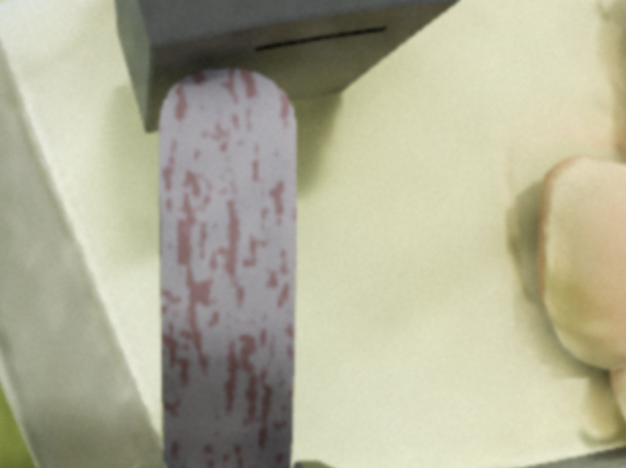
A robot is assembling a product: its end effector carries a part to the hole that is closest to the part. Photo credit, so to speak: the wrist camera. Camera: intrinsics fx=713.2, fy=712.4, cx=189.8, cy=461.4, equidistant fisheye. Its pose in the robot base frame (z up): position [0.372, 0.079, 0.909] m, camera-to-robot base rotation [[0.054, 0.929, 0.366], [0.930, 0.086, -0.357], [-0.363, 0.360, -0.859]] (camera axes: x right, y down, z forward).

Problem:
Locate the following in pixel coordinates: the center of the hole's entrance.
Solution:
(322, 37)
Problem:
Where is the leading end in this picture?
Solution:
(228, 68)
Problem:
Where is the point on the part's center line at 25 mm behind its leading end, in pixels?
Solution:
(229, 235)
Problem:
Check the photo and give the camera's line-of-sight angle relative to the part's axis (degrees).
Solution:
76
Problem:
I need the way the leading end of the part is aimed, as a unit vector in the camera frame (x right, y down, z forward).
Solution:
[-0.01, -0.95, -0.30]
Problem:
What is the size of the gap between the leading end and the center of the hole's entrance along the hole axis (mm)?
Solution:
2.2
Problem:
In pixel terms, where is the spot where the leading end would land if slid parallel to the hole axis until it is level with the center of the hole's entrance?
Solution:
(224, 55)
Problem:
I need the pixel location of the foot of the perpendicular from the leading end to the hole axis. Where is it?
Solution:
(326, 51)
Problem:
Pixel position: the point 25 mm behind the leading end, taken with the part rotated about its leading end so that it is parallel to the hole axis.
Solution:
(272, 230)
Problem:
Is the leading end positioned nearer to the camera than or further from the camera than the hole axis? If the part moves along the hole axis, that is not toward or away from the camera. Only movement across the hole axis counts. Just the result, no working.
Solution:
Nearer
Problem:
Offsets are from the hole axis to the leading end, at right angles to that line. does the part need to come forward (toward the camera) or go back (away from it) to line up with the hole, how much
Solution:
back, 4.0 mm
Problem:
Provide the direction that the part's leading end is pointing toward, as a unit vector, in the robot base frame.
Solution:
[-1.00, 0.02, -0.08]
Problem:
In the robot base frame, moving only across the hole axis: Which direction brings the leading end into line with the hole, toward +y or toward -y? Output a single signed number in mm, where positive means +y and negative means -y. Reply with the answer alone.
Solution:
+13.2
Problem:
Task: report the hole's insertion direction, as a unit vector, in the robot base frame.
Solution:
[-0.98, -0.22, 0.00]
